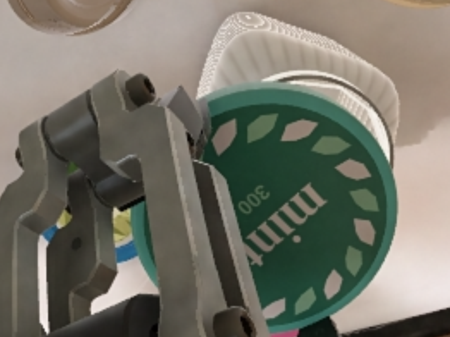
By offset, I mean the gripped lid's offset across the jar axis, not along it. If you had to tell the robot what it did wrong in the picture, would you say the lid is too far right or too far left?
I'd say it's too far left.
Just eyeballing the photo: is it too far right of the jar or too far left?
It's too far left.
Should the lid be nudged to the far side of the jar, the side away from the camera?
Yes
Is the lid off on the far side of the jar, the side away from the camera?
No
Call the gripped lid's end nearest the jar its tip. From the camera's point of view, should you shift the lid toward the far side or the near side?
The far side
